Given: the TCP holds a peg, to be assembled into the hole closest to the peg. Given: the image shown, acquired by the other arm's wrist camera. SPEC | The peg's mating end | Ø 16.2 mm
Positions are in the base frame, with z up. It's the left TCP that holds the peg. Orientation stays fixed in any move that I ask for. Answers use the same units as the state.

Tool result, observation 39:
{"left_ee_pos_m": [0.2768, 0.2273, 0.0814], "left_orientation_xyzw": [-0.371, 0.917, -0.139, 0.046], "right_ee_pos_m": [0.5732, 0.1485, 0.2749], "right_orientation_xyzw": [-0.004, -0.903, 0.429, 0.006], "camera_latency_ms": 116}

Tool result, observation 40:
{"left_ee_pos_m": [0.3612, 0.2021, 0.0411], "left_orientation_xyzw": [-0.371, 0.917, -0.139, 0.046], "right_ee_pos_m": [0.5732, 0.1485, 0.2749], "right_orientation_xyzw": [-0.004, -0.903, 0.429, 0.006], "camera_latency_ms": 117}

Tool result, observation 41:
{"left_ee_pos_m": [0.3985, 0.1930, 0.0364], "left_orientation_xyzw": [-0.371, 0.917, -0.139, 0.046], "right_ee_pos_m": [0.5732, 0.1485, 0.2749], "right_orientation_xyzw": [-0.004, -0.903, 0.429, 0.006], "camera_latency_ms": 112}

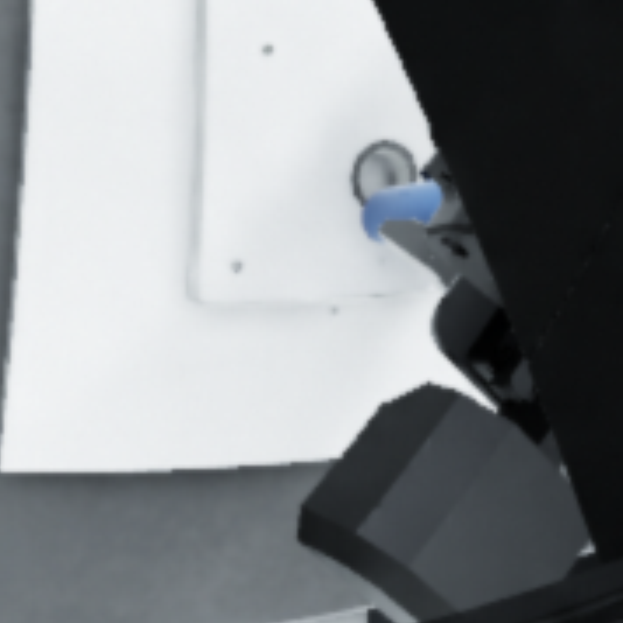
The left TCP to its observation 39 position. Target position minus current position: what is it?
[-0.1217, 0.0343, 0.0450]
